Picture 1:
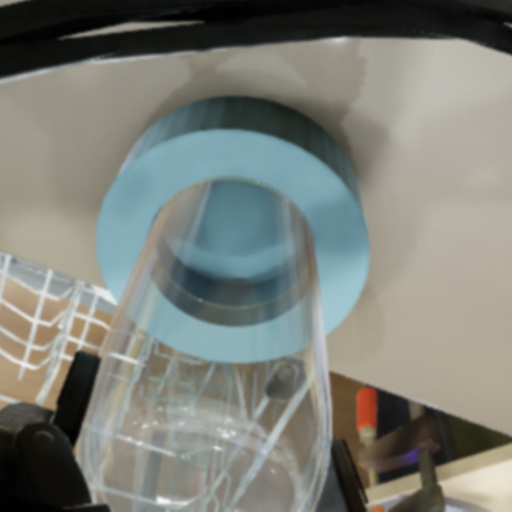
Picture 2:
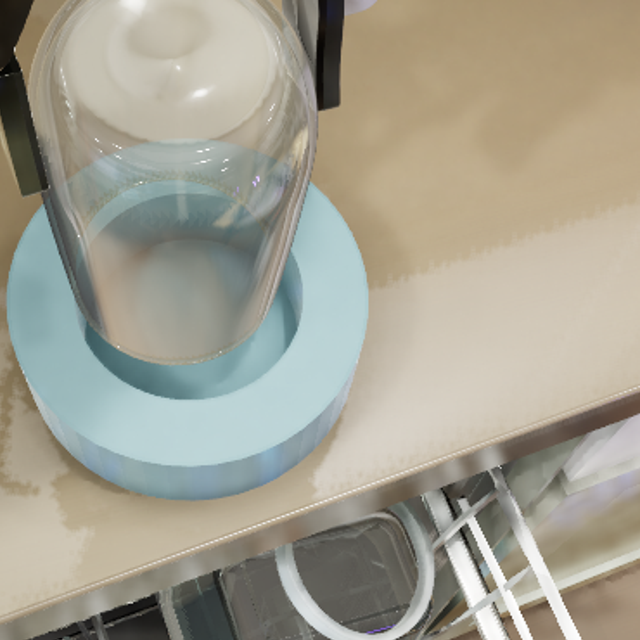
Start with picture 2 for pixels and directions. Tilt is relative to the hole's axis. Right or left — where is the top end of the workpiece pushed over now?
It is pushed over to the right.

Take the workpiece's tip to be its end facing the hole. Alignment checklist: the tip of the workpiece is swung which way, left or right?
left

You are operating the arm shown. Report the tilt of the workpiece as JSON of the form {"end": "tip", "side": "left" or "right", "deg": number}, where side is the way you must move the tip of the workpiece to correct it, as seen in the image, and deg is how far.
{"end": "tip", "side": "right", "deg": 1.9}

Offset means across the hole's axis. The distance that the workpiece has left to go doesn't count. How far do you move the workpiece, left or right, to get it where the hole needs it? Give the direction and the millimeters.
4 mm right

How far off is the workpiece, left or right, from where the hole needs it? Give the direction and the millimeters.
4 mm left

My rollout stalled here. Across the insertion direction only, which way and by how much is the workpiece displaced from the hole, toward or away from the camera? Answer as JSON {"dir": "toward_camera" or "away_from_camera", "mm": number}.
{"dir": "away_from_camera", "mm": 7}

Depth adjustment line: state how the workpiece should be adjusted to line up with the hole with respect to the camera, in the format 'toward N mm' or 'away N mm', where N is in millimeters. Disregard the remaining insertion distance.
toward 7 mm

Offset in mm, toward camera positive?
-7 mm

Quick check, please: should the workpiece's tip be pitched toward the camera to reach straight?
Yes

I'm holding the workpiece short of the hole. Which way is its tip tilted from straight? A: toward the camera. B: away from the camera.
B

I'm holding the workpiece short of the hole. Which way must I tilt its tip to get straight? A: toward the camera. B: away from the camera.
A
